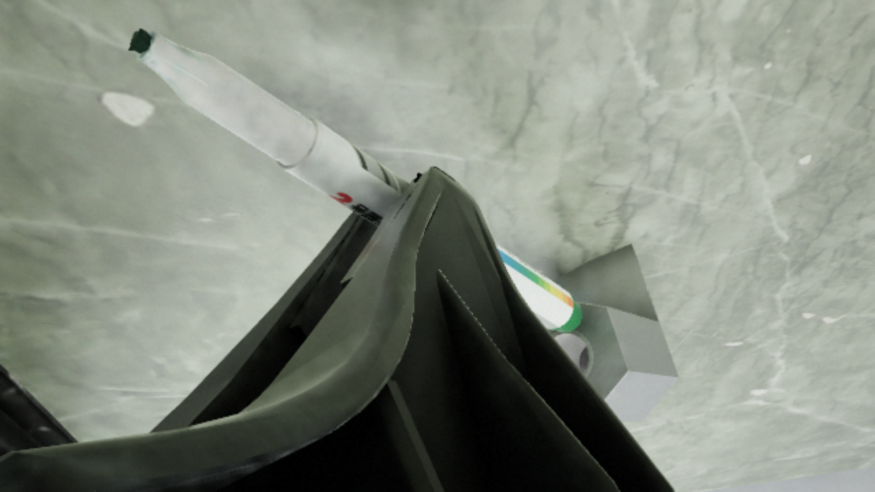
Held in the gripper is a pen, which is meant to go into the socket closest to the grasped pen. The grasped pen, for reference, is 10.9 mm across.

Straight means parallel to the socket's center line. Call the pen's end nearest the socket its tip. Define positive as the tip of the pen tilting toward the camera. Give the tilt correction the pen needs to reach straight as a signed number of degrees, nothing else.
-4
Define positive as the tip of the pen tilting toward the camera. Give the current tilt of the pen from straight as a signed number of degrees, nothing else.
4
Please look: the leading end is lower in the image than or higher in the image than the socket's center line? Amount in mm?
10.6 mm higher
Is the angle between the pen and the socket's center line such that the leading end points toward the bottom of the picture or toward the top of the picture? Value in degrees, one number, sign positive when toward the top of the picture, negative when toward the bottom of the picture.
-10
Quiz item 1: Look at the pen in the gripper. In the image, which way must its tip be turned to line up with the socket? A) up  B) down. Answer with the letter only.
A
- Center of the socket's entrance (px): (566, 357)
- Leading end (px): (567, 317)
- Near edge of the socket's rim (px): (588, 362)
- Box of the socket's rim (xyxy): [544, 333, 589, 382]
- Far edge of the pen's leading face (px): (552, 314)
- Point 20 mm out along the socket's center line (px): (531, 352)
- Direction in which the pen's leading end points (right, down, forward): [0.58, 0.36, 0.73]
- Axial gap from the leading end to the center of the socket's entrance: 2.3 mm
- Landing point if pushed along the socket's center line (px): (571, 317)
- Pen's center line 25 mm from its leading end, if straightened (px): (522, 306)
